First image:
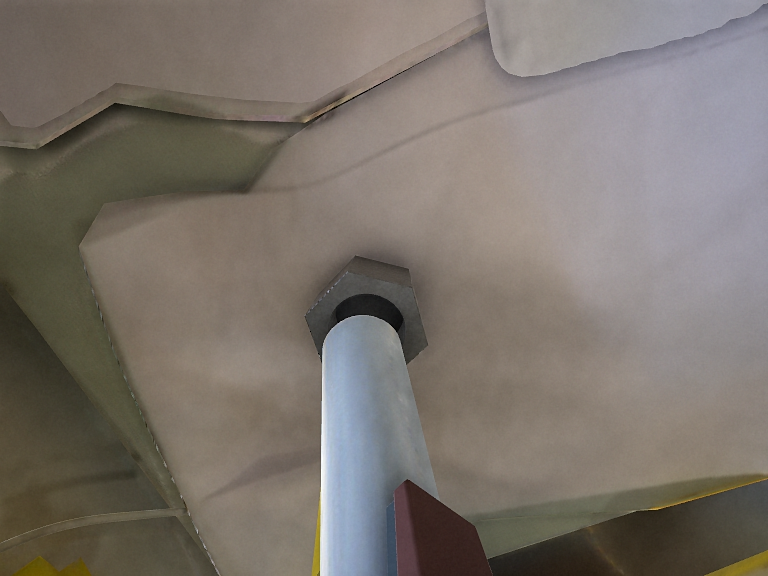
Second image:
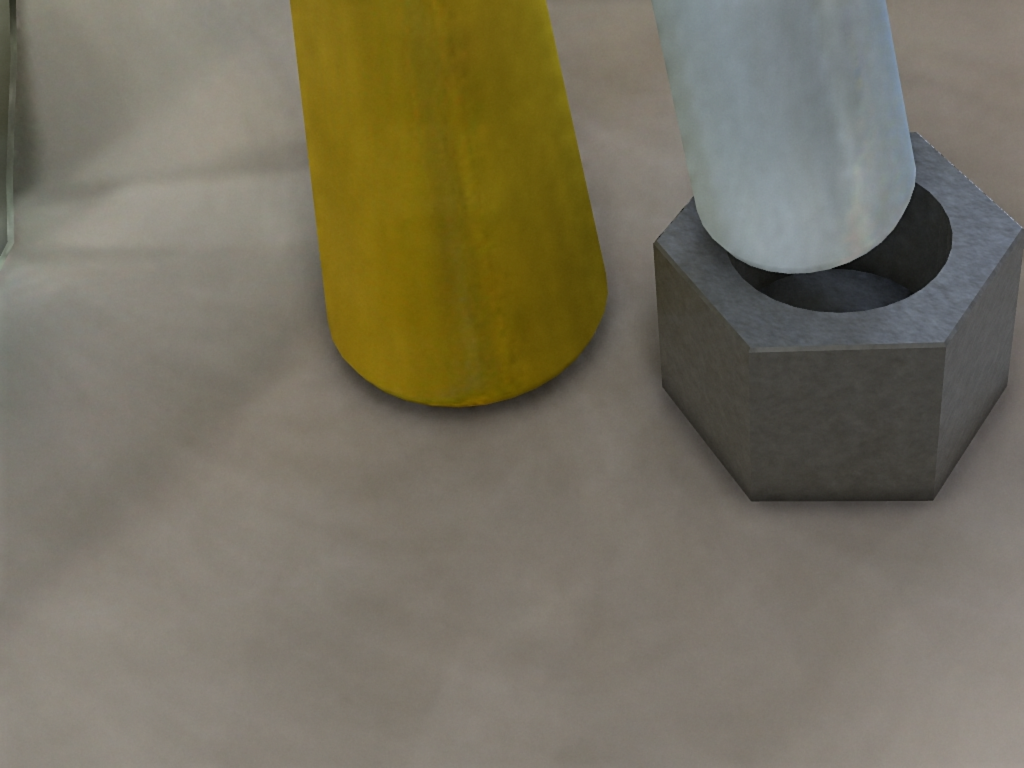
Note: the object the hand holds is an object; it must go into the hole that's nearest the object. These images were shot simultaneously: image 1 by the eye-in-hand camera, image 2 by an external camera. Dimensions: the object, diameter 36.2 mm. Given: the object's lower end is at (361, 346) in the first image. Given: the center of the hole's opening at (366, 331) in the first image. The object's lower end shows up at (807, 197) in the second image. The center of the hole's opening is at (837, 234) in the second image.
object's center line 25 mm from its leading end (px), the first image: (365, 379)
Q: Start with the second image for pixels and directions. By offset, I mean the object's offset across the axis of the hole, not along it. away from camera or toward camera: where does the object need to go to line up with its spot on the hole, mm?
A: toward camera, 3.3 mm
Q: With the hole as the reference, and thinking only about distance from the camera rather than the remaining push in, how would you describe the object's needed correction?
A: Closer to the camera
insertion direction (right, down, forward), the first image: [0.02, -0.28, 0.96]
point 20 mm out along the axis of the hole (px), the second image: (839, 140)
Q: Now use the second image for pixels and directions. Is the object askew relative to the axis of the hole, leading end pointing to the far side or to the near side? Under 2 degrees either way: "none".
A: far side
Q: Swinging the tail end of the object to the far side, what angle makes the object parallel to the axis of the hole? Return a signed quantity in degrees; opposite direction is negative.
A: 6.3
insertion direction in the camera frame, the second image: [0.10, 0.69, 0.71]
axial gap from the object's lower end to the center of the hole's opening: 5.2 mm
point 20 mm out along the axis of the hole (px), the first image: (363, 349)
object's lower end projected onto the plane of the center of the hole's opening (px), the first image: (362, 341)
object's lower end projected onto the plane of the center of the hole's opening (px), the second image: (806, 221)
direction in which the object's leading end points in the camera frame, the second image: [0.25, 0.61, 0.75]
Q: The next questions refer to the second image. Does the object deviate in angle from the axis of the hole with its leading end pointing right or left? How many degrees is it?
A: 8.1 degrees right
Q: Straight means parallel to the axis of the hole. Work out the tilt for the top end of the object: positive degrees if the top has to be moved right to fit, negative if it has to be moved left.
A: +8.1°
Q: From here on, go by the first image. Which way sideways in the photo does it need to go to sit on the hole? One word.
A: right
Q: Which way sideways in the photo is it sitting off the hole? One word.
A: left
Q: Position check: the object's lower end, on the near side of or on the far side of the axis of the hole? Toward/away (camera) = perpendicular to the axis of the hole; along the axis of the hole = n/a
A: far side
